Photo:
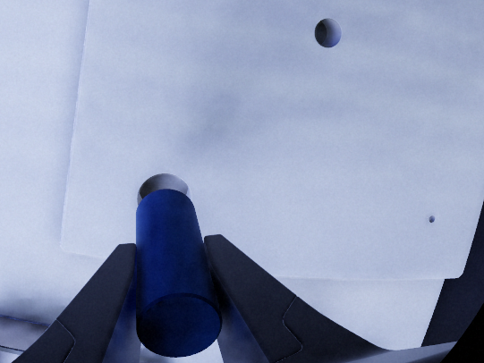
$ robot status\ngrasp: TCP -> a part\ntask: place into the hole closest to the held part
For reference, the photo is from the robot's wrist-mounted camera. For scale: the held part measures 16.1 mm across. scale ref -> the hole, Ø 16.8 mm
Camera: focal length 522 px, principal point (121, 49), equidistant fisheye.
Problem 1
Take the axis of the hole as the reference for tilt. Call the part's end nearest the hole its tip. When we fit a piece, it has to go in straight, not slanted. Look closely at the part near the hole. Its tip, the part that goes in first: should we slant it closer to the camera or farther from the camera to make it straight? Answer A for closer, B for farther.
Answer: B
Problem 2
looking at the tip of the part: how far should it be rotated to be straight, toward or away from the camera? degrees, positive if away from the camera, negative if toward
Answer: +6°
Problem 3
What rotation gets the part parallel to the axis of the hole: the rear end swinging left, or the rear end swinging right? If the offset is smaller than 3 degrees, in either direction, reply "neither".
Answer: neither
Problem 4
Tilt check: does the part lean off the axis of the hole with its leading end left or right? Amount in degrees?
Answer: 1 degree left
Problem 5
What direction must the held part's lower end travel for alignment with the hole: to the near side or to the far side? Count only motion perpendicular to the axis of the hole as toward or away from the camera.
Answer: Far side
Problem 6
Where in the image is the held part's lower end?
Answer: (165, 215)
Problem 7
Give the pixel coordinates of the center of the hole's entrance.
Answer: (164, 199)
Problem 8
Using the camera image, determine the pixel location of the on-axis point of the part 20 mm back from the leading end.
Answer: (170, 252)
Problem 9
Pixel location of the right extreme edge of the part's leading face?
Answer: (195, 211)
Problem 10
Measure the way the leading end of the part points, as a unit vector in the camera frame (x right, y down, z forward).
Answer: [0.02, -0.14, 0.99]
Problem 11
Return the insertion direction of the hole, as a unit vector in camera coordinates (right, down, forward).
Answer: [0.05, -0.03, 1.00]
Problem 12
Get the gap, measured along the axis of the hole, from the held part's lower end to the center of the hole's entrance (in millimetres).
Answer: 23.0
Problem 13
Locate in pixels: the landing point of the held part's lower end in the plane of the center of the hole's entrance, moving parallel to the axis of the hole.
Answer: (163, 189)
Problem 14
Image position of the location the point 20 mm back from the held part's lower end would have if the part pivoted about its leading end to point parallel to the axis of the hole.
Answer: (168, 244)
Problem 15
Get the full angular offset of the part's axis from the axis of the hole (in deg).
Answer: 6
